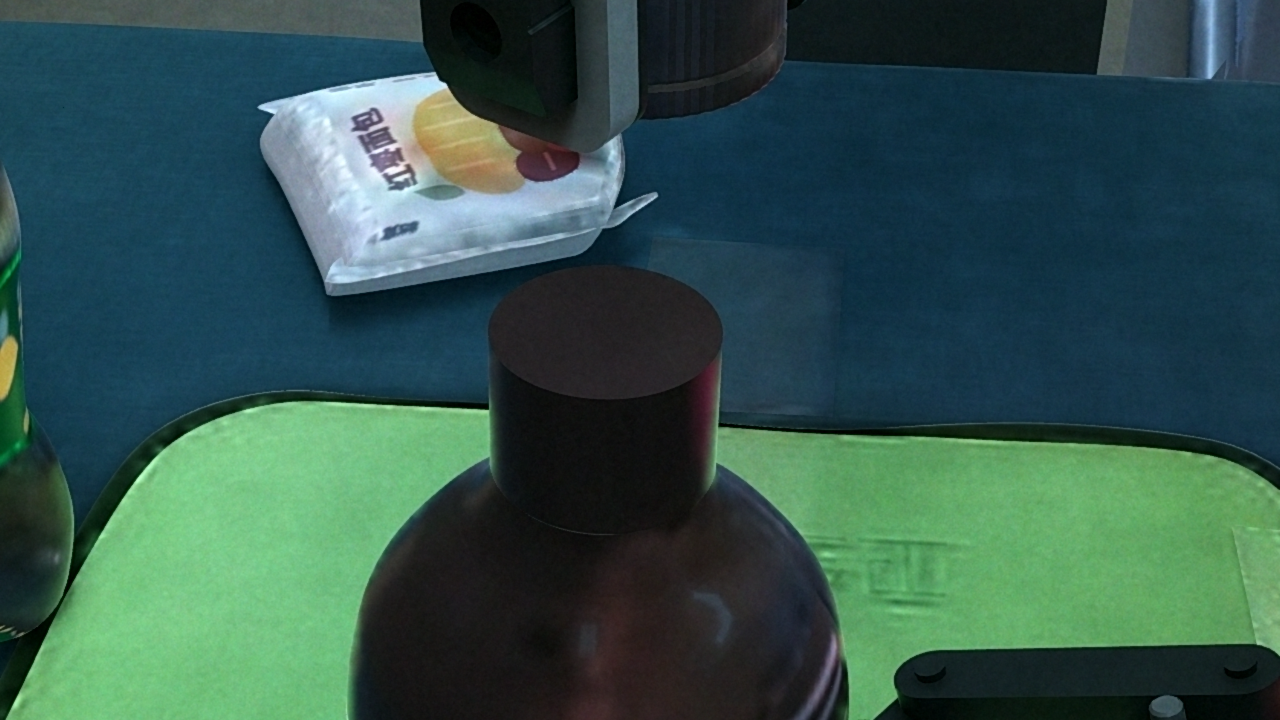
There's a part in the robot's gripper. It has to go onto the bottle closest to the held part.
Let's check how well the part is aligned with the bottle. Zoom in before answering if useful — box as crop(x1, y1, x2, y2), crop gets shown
crop(300, 0, 980, 680)
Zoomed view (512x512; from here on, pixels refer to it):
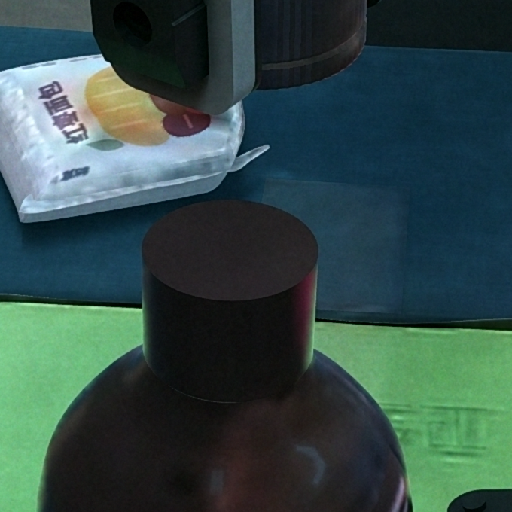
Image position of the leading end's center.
[254, 38]
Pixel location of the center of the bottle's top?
[230, 247]
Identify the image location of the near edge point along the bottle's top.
[229, 300]
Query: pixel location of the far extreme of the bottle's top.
[230, 198]
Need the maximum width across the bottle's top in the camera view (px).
177
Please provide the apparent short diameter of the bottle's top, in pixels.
100
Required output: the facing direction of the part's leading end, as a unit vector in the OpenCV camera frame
[0.00, 0.81, 0.59]
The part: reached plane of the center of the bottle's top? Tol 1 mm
no
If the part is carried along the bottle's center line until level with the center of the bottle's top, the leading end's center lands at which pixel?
[252, 229]
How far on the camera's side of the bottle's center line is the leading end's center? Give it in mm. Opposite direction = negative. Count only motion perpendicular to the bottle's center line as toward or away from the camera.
-5
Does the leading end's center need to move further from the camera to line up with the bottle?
no
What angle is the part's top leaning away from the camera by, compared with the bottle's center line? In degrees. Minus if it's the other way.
-0.6
